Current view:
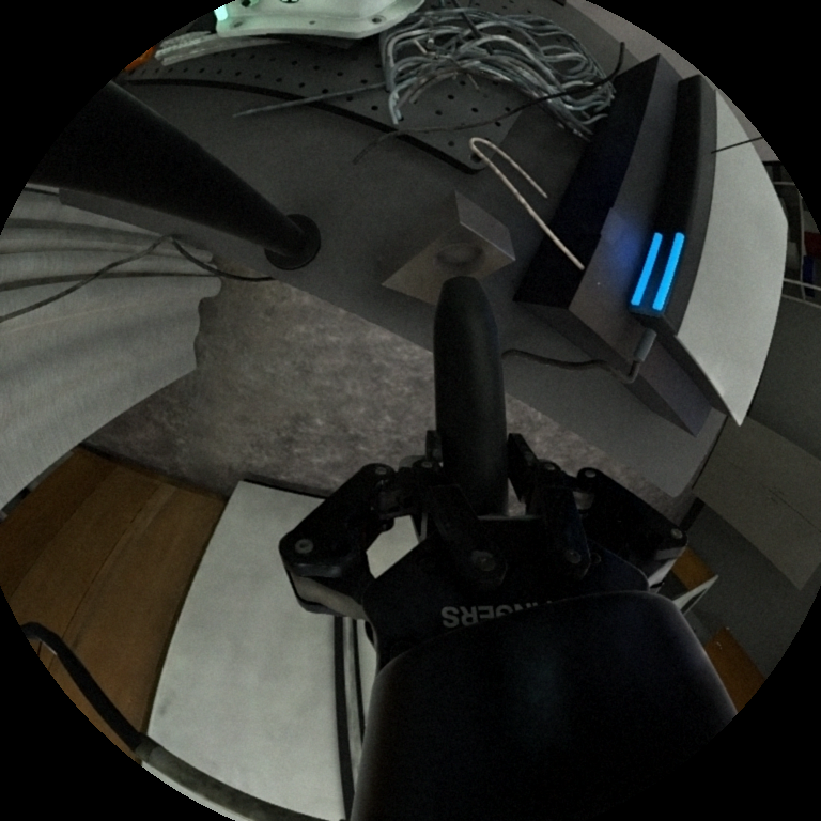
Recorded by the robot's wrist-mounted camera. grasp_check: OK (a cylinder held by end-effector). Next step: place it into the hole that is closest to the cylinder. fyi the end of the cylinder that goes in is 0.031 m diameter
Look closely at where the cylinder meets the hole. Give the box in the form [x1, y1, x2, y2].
[370, 160, 680, 470]
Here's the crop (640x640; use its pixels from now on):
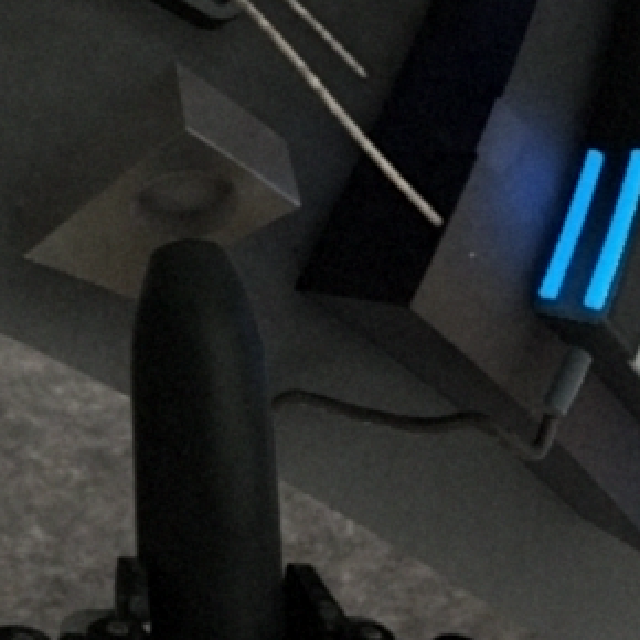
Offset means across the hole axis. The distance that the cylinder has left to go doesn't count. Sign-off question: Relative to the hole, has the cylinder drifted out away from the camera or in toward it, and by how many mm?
Out away from the camera, 7.5 mm
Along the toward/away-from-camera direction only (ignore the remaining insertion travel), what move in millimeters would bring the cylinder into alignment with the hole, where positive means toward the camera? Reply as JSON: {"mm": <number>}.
{"mm": 7.5}
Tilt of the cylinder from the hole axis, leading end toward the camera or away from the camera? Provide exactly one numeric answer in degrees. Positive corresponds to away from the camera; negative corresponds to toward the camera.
-4
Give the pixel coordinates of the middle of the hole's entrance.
(185, 206)
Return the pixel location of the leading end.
(188, 256)
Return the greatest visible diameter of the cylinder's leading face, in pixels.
83 px
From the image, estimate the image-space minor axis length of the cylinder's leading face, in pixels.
40 px
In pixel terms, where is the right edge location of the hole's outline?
(241, 202)
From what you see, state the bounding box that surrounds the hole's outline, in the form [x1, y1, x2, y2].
[129, 170, 241, 238]
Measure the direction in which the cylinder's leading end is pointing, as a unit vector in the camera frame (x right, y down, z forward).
[-0.03, -0.99, 0.12]
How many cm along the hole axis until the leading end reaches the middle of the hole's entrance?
1.33 cm
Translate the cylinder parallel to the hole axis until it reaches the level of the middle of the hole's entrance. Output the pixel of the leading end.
(184, 221)
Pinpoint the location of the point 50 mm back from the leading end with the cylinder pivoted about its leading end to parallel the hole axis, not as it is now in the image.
(202, 410)
